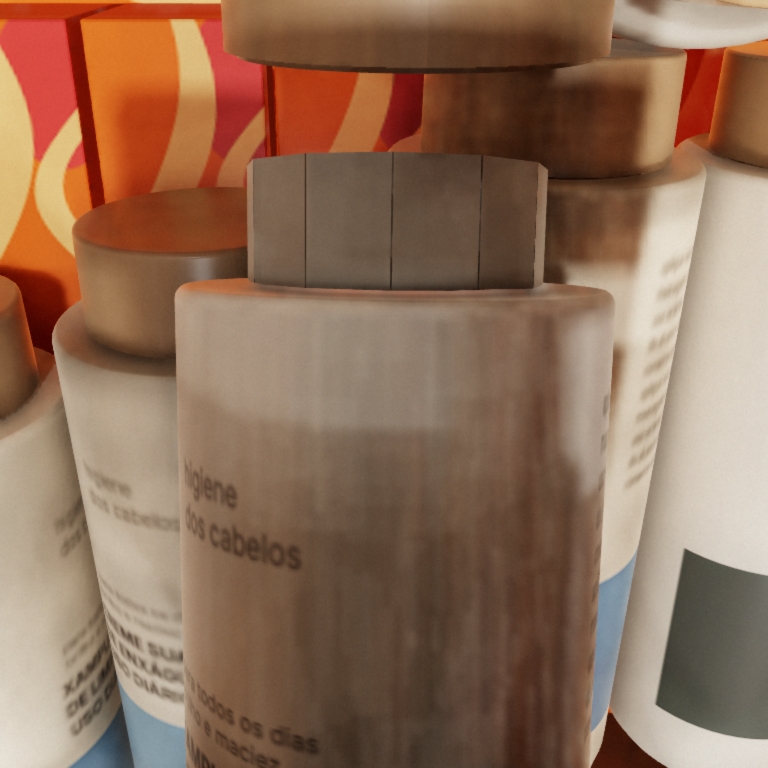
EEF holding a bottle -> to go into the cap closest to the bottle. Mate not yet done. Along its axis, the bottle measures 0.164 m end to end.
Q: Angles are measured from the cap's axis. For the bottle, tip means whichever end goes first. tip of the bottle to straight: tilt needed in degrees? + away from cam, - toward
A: -16°
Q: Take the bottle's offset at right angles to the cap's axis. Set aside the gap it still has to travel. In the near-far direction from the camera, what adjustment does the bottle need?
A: Move it nearer the camera.
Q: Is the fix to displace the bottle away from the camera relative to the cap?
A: No
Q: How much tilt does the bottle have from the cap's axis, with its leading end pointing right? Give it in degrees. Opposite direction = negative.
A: 0
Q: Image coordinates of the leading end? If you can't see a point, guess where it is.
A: (396,166)
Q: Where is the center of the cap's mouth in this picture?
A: (415,53)
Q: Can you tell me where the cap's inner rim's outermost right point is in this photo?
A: (588,55)
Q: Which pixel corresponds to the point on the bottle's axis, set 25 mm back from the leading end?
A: (393,354)
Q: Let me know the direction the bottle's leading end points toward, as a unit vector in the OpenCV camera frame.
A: [0.02, -0.99, -0.16]
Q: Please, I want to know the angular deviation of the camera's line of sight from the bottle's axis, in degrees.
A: 85°
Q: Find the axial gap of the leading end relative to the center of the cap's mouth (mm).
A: 14.4 mm
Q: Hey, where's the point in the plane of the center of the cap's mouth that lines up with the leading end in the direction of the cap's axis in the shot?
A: (397,50)
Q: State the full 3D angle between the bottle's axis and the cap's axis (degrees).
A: 16°
